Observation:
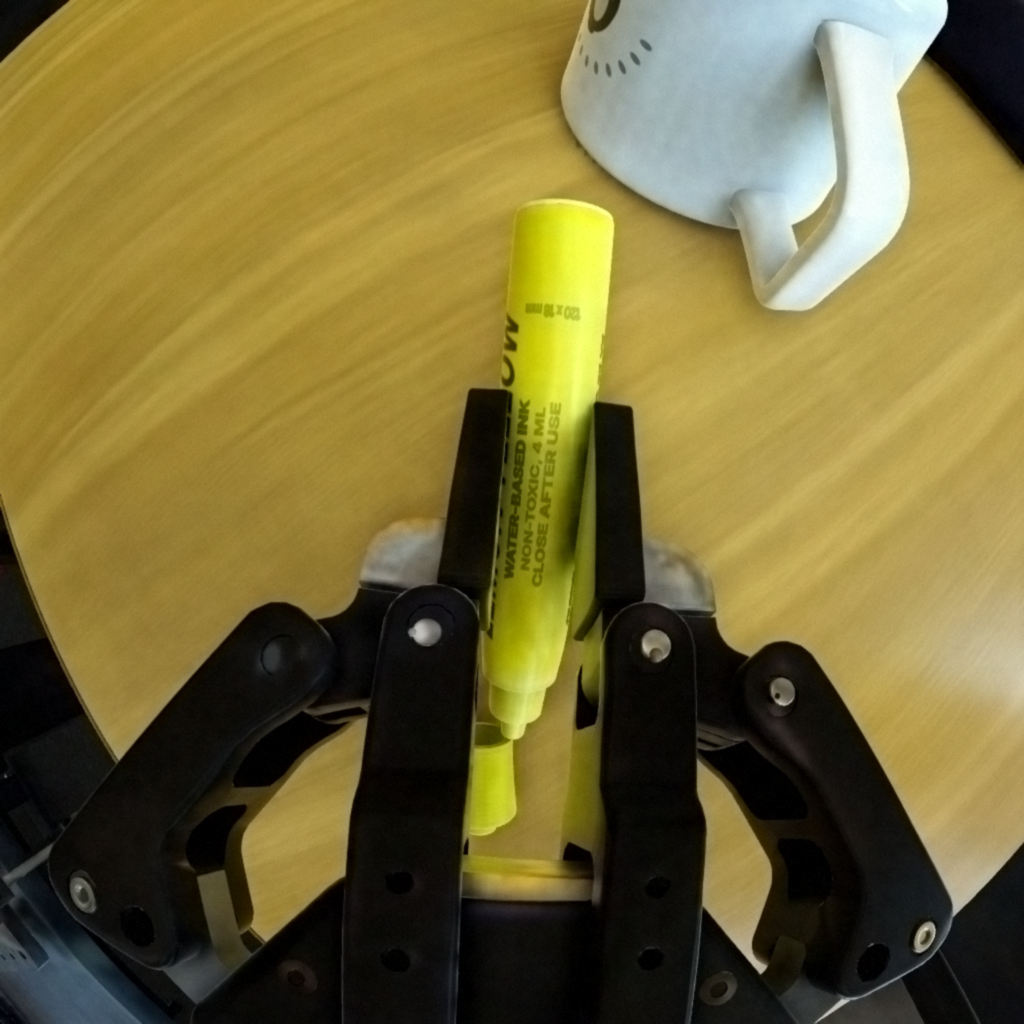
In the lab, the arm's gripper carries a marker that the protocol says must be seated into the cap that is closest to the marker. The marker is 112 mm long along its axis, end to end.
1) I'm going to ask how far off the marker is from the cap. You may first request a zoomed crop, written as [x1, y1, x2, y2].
[410, 580, 640, 810]
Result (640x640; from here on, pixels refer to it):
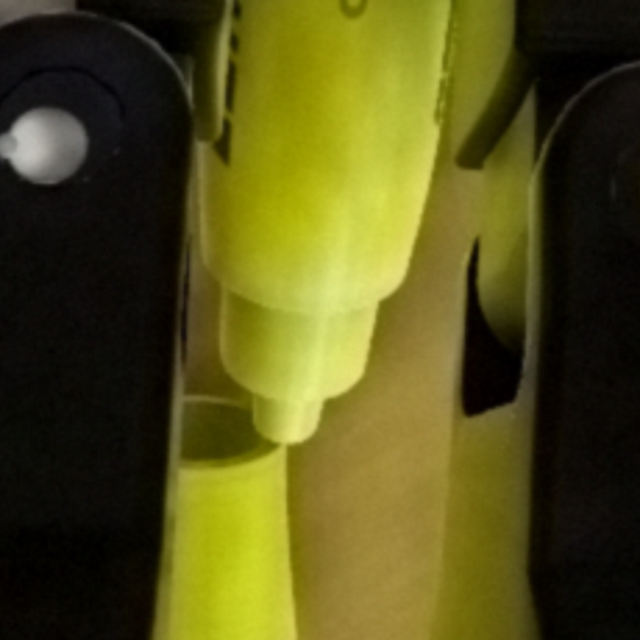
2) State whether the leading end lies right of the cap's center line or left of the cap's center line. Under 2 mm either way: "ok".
right
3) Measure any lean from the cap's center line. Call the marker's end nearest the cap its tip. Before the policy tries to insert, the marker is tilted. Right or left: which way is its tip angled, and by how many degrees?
Left, 3 degrees
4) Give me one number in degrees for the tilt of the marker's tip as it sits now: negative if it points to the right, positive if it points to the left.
+3°
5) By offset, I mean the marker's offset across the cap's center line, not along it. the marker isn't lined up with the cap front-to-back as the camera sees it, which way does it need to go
back, away from the camera
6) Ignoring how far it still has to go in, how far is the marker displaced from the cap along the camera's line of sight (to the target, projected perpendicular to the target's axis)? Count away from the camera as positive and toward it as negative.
-3.4 mm
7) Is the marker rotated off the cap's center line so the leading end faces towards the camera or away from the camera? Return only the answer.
away
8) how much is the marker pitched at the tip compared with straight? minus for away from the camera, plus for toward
-15°
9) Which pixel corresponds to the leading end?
[282, 442]
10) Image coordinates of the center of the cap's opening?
[194, 429]
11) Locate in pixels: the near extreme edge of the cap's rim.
[191, 460]
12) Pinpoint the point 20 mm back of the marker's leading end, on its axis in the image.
[305, 247]
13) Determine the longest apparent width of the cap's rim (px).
148
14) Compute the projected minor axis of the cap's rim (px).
59
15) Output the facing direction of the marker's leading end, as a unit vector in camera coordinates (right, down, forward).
[-0.09, 0.96, 0.26]
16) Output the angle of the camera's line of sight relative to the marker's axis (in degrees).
50
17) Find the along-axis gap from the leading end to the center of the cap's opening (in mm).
0.6
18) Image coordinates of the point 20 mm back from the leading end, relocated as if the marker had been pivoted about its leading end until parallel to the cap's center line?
[289, 218]
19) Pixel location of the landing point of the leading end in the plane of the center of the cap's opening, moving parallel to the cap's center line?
[282, 447]
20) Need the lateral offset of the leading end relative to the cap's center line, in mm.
8.2
